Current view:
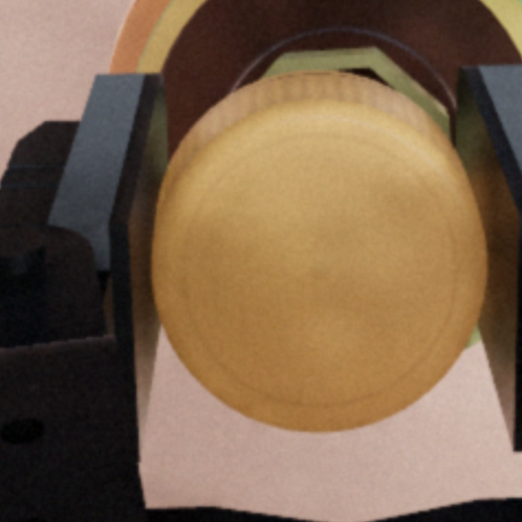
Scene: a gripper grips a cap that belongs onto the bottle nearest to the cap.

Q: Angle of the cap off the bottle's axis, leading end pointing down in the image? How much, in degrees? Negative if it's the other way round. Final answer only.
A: -4.1

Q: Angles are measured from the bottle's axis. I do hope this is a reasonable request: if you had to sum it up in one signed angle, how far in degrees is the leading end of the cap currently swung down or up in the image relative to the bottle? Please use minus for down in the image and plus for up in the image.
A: +4.1°

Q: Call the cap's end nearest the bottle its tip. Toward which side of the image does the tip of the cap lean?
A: Left

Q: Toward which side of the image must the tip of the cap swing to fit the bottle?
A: Right

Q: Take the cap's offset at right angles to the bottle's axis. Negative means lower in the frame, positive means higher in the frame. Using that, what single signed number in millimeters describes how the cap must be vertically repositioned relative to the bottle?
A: +4.4 mm

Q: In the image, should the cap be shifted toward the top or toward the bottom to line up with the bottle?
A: Toward the top

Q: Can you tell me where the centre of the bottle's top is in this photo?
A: (334, 175)

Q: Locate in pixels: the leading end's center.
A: (315, 226)

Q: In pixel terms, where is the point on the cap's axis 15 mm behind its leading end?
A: (320, 266)

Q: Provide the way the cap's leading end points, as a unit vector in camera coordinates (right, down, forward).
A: [-0.02, -0.04, 1.00]

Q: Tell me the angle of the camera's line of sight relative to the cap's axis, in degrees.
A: 13.7°

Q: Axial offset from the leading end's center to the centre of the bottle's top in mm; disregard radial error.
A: Unclear when looking along the axis: roughly 0 to 9 mm. A look from the side would help.

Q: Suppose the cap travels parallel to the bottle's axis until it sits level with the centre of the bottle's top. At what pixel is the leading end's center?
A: (317, 218)

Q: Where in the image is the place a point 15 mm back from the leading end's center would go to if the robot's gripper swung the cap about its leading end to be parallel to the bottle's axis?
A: (306, 254)

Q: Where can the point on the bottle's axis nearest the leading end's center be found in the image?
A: (332, 182)
